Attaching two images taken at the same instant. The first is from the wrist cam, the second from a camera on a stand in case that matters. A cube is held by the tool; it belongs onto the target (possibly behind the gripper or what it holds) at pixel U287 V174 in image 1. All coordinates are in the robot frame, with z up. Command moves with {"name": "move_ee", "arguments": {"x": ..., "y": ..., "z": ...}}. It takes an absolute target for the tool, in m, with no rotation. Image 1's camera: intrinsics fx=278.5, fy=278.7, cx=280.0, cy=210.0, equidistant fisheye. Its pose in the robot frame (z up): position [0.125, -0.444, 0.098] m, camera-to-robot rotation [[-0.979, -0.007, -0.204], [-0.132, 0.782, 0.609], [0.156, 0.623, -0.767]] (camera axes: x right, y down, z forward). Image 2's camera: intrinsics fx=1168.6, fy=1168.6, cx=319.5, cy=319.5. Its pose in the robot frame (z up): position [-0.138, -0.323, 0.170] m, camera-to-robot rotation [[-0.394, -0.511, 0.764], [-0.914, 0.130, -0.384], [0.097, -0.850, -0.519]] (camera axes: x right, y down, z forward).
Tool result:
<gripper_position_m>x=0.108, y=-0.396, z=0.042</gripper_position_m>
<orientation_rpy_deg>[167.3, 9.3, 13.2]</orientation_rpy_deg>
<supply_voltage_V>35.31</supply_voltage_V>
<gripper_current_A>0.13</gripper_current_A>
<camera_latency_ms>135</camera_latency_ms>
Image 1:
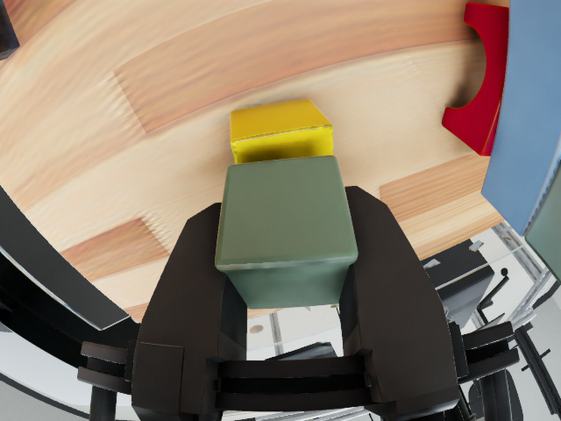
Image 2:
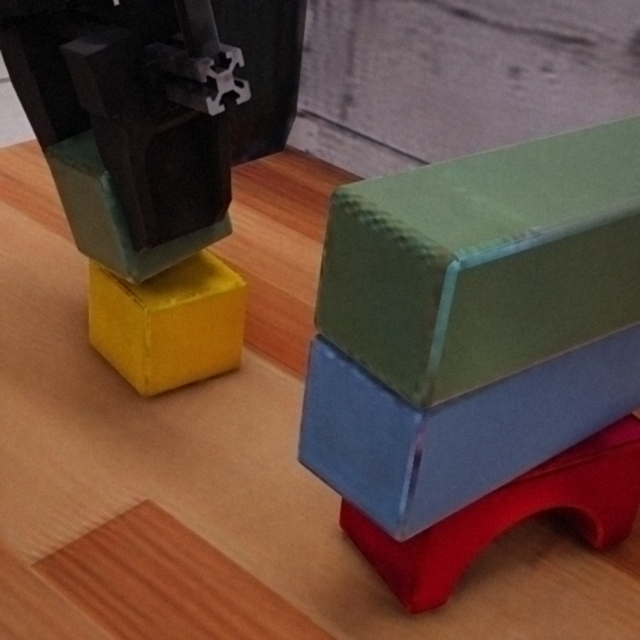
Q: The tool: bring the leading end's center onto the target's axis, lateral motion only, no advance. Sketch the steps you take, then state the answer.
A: Now at x=0.108, y=-0.396, z=0.042
Move by x=-0.001, y=-0.003, z=0.000
x: 0.108 - 0.001 = 0.107
y: -0.396 - 0.003 = -0.399
z: 0.042 + 0.000 = 0.042
Answer: {"name": "move_ee", "arguments": {"x": 0.107, "y": -0.399, "z": 0.042}}
